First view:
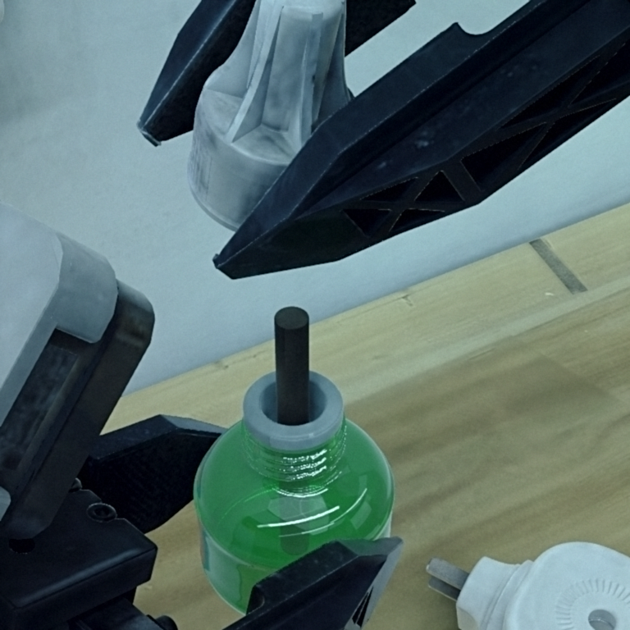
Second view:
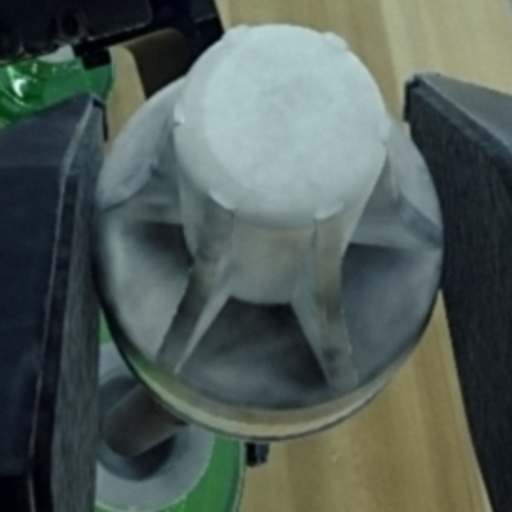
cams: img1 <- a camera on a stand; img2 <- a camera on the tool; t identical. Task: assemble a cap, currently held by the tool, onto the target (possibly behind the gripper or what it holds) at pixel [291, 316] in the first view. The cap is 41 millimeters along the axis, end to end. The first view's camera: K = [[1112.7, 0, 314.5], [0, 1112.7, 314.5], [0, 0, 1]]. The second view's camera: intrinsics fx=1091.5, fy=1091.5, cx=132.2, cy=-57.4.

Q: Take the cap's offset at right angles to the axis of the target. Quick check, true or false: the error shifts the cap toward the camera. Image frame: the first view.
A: True
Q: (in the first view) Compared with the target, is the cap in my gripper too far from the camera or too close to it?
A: It's too close to the camera.
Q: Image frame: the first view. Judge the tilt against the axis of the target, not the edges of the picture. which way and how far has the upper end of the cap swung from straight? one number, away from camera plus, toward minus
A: -13°
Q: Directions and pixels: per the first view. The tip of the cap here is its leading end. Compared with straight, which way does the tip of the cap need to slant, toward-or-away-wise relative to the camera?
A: Toward the camera
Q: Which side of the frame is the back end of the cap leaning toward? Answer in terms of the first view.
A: Right
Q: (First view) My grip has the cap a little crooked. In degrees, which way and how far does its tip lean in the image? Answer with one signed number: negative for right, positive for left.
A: 10°
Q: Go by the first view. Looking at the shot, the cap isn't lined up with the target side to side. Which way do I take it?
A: Right
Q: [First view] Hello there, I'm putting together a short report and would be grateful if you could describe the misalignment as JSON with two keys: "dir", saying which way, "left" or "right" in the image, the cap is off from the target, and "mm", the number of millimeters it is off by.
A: {"dir": "left", "mm": 3.6}
